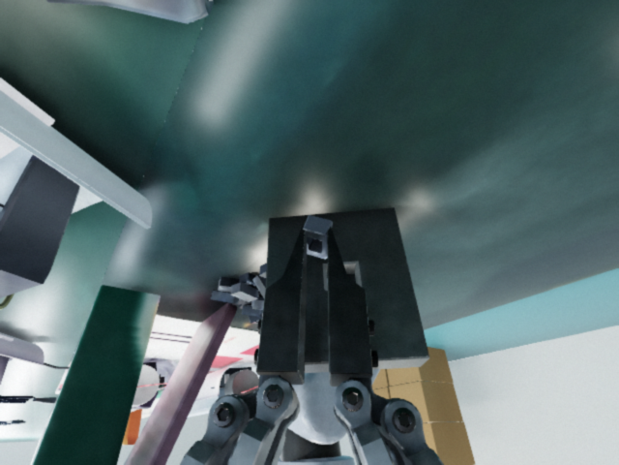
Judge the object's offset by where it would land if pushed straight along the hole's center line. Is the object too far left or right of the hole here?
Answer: left
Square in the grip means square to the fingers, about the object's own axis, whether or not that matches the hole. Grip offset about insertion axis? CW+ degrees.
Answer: +18°
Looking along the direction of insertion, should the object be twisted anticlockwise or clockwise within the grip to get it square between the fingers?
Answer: anticlockwise
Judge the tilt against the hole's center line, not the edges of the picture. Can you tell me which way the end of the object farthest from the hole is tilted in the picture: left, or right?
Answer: Right
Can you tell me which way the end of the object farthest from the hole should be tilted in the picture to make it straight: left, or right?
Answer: Left
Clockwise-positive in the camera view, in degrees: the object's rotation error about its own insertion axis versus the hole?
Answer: 21°
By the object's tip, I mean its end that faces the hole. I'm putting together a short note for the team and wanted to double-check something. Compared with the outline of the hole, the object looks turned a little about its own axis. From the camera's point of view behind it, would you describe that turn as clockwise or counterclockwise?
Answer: Clockwise
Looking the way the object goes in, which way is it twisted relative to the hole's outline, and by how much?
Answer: Clockwise, 21°
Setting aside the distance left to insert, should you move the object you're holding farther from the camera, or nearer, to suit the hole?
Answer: Nearer
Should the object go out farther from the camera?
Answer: No
